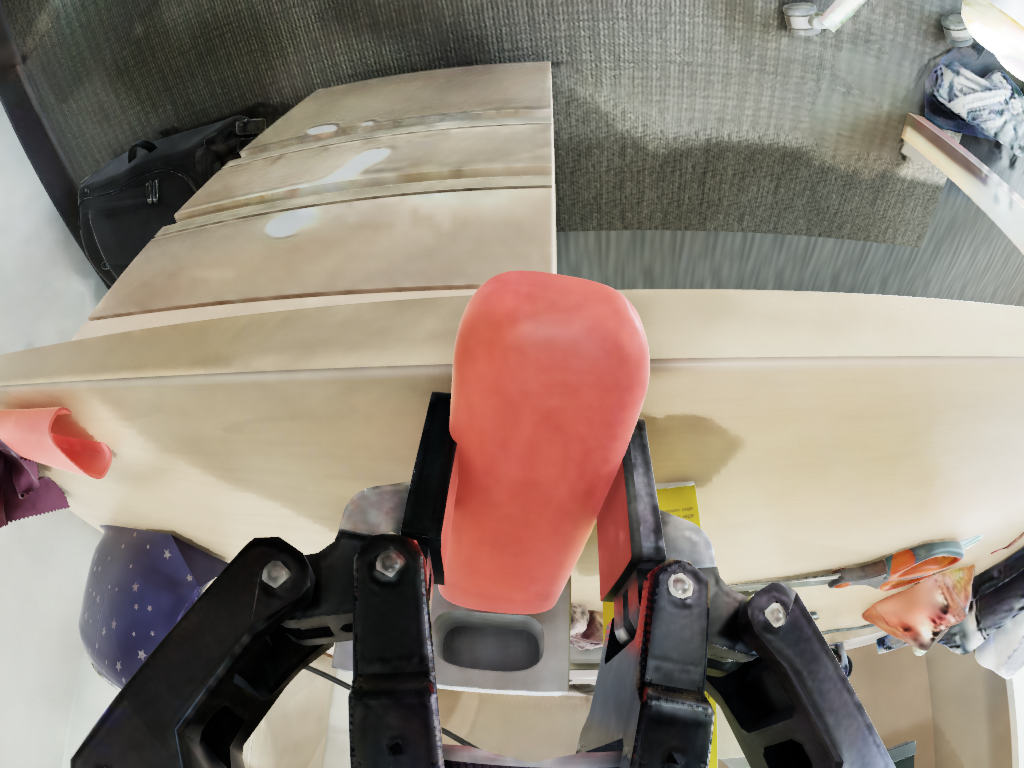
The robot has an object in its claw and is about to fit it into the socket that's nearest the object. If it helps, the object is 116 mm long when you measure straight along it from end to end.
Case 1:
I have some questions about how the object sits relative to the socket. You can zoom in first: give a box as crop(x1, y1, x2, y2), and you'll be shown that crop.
crop(270, 150, 820, 700)
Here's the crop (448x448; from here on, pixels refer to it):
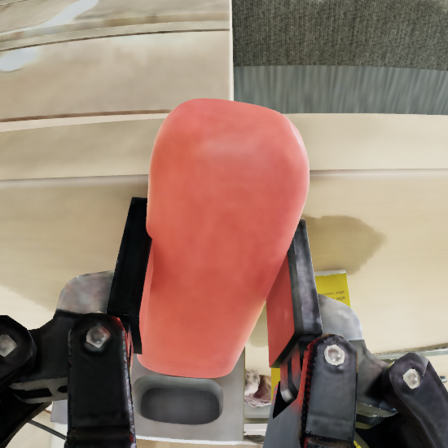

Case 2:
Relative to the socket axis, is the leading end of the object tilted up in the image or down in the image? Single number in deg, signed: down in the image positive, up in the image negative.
8

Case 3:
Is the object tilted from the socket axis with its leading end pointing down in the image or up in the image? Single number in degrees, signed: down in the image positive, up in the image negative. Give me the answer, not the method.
8

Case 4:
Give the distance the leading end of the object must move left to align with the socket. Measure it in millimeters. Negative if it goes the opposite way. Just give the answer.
5

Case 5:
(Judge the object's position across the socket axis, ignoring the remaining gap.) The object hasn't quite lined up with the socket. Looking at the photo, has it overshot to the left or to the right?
It has overshot to the right.

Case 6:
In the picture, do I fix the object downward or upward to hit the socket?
Fix it downward in the picture.
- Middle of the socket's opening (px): [176, 400]
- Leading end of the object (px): [186, 354]
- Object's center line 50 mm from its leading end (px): [201, 293]
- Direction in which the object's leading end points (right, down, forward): [-0.12, 0.73, 0.67]

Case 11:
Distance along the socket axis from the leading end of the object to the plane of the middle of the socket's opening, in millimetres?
Hard to tell when looking along the axis: roughly 8 to 27 mm. A side view would settle it.
